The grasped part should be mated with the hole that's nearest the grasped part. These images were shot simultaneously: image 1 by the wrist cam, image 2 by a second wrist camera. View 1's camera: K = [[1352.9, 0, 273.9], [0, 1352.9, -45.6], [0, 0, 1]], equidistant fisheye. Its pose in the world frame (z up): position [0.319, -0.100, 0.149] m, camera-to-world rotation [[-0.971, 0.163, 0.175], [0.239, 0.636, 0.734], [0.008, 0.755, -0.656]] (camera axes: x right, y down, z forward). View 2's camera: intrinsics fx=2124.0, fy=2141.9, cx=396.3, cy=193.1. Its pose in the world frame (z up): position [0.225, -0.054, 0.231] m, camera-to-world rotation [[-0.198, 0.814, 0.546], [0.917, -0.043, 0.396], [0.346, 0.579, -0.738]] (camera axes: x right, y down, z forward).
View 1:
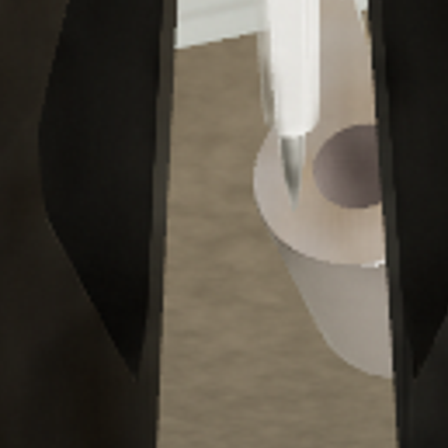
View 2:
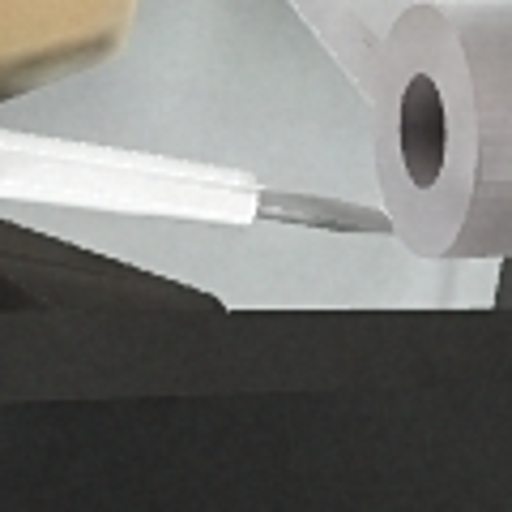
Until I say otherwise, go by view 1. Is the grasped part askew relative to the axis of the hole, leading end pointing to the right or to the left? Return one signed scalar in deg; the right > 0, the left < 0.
-12

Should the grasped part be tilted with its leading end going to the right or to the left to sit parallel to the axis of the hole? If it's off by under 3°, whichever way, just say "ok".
Right

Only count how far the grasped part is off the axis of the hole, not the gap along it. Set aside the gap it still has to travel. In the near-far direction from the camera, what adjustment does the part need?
Move it farther from the camera.

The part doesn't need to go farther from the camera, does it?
Yes, it does.
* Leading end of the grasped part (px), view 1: [293, 195]
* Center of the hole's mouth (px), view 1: [361, 165]
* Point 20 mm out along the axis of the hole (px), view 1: [327, 71]
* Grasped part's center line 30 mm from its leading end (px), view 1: [288, 37]
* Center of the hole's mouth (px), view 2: [422, 131]
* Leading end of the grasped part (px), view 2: [387, 222]
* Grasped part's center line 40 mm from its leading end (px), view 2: [27, 168]
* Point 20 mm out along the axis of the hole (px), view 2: [243, 137]
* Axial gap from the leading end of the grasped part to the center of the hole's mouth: 4.5 mm
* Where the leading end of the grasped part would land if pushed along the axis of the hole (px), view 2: [426, 220]
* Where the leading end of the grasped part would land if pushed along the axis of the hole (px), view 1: [302, 214]

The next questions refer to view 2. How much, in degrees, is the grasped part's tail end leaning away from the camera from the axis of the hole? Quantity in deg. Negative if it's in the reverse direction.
-7

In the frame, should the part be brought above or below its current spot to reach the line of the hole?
Above
